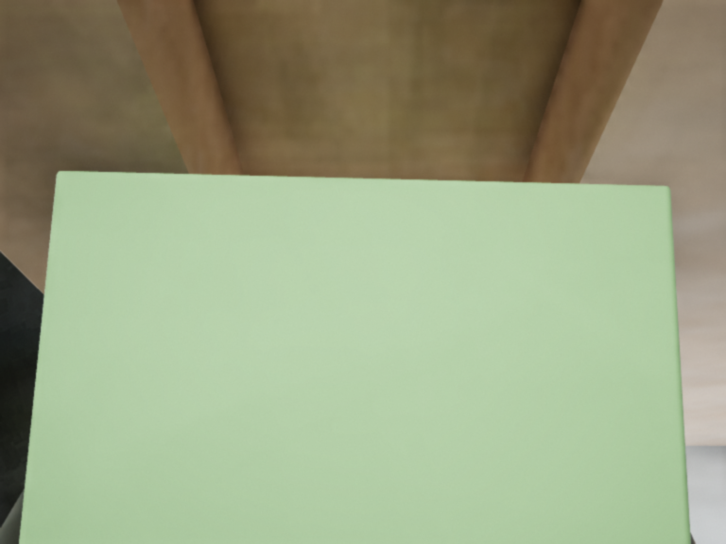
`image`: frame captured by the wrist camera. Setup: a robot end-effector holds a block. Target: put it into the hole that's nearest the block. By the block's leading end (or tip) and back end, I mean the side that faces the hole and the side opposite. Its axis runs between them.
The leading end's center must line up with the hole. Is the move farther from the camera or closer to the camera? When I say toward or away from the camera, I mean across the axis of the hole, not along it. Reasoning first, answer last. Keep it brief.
Leading end at [358, 293], hole at [384, 222]
Gap along the axis ≈ 8.0 mm
Pushed straight in, it lands at [359, 211]
Its miss has a component of 11.3 px closer to the camera
Scale that way ≈ 4.78 px/mm
Offset = 11.3 / 4.78 = 2.4 mm
=> Farther
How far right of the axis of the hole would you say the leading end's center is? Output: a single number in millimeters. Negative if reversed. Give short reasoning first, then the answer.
Leading end at [358, 293], hole at [384, 222]
Gap along the axis ≈ 8.0 mm
Pushed straight in, it lands at [359, 211]
Its miss has a component of 24.6 px left
Scale that way ≈ 10.78 px/mm
Offset = 24.6 / 10.78 = 2.3 mm
=> -2.3
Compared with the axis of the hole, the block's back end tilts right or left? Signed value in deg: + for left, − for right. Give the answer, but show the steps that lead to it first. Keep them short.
Leading end at [358, 293]
20 mm back along its center line: [353, 529]
If it were straight, that would be at [354, 529]
The difference has a component of 2.2 px left
At about 12.37 px/mm, that's 2.2 / 12.37 = 0.2 mm
Its back end leans asin(0.2 / 20) = 1° that way, so its leading end points right
=> +1
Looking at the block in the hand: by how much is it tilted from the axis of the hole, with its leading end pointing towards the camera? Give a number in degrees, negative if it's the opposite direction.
+10
